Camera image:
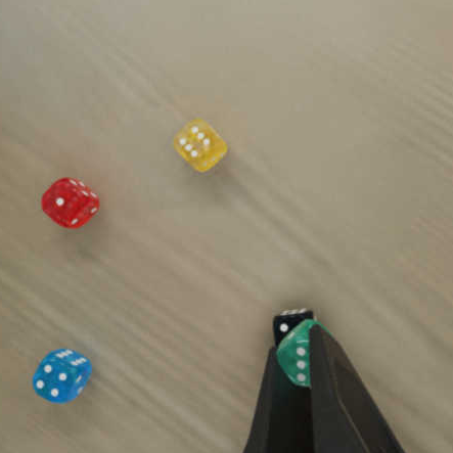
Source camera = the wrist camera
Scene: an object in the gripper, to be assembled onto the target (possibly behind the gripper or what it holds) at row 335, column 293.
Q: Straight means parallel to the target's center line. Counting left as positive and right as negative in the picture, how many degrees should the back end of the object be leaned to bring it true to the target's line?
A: -9°
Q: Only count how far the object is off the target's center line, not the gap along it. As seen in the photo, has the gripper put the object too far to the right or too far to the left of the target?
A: It has put it too far to the right.
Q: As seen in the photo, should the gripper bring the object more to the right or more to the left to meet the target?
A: It should bring it more to the left.
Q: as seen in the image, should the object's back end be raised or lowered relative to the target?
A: it should be raised.
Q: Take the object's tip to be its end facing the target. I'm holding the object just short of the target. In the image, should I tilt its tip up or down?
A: Down
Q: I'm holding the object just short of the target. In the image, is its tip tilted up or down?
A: Up
